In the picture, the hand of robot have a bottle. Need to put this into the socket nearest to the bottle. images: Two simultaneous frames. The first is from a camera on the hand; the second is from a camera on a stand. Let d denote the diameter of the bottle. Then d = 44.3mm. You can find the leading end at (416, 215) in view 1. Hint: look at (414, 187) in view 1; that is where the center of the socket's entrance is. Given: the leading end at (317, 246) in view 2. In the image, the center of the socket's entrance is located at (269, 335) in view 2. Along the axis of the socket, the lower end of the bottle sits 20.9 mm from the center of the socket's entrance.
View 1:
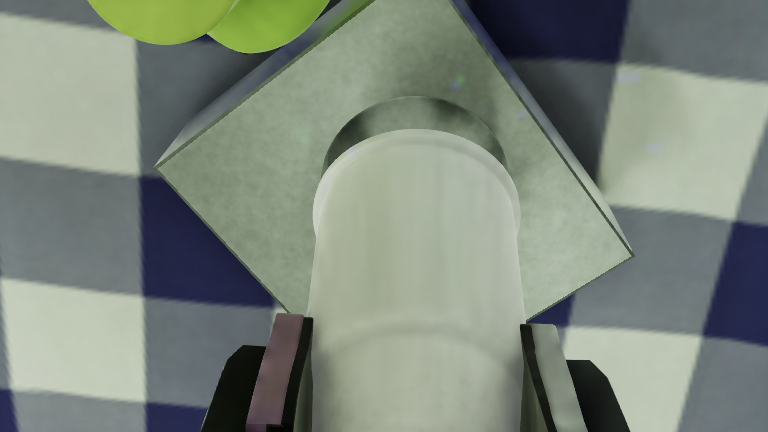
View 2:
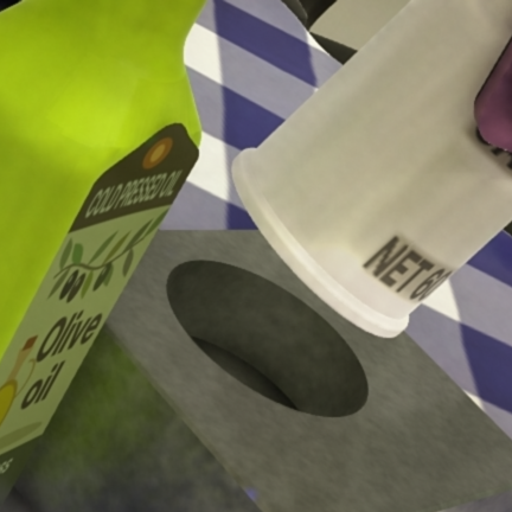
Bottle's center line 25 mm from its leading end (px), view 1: (415, 295)
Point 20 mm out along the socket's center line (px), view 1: (415, 222)
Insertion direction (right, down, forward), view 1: [0.03, -0.41, 0.91]
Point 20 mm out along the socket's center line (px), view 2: (324, 255)
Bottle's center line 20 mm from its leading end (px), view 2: (396, 172)
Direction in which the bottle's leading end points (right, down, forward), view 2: [-0.68, 0.61, 0.41]
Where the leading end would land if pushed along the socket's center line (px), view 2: (259, 331)
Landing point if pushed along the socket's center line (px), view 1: (415, 178)
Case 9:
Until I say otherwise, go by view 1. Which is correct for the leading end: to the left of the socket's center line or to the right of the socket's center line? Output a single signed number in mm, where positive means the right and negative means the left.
0
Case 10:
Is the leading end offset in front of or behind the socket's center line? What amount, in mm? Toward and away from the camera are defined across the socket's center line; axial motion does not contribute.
2 mm in front
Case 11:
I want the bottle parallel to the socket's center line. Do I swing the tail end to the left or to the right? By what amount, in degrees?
1 deg right
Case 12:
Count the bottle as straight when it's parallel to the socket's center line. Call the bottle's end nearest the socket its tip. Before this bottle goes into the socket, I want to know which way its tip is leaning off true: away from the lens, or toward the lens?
Toward the lens
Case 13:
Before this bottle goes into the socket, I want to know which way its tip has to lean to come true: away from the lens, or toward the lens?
Away from the lens
